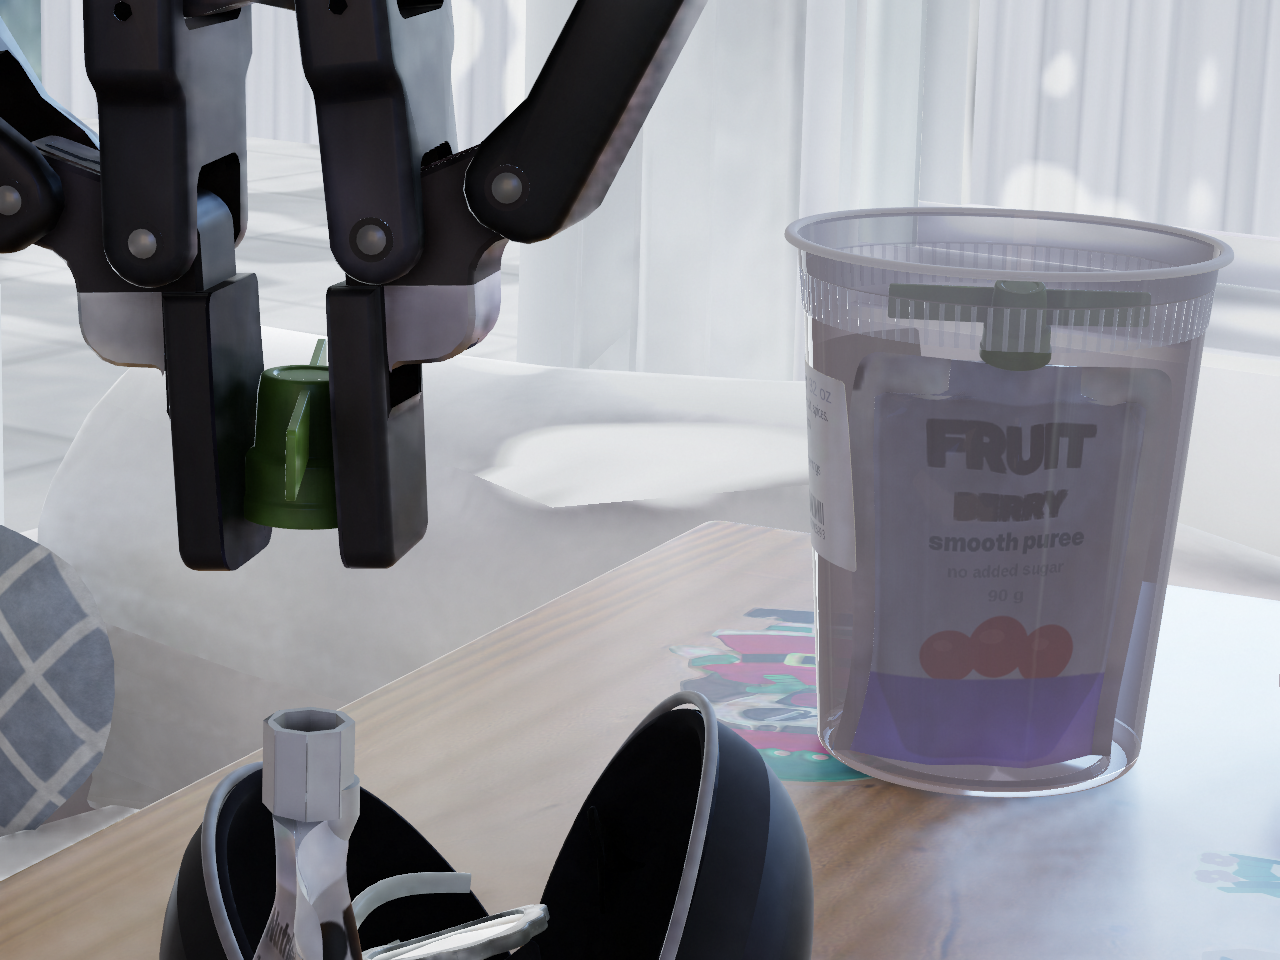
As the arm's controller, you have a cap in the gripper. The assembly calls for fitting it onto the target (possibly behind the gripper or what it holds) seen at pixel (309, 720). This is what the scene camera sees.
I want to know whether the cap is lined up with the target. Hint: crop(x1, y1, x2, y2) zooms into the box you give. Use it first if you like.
crop(0, 180, 590, 770)
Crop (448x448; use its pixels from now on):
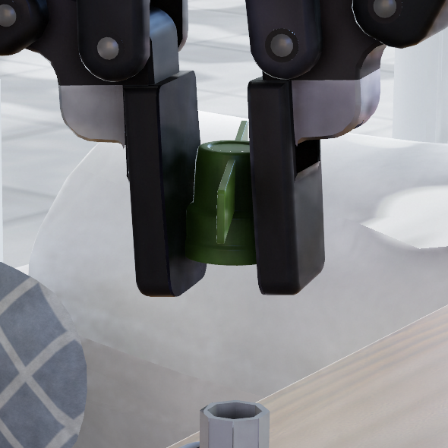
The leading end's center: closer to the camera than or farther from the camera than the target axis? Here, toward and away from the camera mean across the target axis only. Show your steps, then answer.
Leading end at (232, 254), target at (234, 410)
Gap along the axis ≈ 28.3 mm
Pushed straight on, it lands at (231, 405)
Its miss has a component of 4.9 px farther from the camera
Scale that way ≈ 1.68 px/mm
Offset = 4.9 / 1.68 = 2.9 mm
Final answer: farther
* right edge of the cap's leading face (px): (283, 255)
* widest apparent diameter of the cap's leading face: 102 px
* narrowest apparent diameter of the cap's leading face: 25 px
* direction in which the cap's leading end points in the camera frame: [-0.05, 0.97, 0.24]
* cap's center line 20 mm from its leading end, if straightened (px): (234, 145)
